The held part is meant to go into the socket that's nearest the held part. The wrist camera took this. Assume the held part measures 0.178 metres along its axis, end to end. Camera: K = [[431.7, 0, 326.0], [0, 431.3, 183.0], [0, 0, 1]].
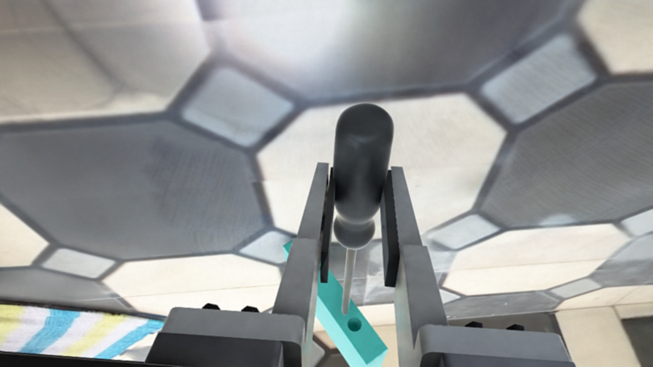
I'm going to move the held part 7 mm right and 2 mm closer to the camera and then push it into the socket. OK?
Yes. It's already straight, so go ahead.
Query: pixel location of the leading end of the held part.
(344, 314)
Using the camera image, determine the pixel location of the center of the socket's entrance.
(354, 324)
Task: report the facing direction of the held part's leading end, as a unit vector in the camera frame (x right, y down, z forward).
[0.00, 0.57, 0.82]
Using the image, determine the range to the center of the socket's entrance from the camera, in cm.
29.4 cm
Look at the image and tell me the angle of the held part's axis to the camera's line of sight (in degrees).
18.2°
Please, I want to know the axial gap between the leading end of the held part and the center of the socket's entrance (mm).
11 mm
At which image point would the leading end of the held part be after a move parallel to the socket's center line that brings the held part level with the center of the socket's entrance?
(344, 320)
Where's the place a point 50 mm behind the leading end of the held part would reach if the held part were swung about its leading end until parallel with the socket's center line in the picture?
(346, 284)
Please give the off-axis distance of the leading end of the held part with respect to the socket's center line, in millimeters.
7 mm
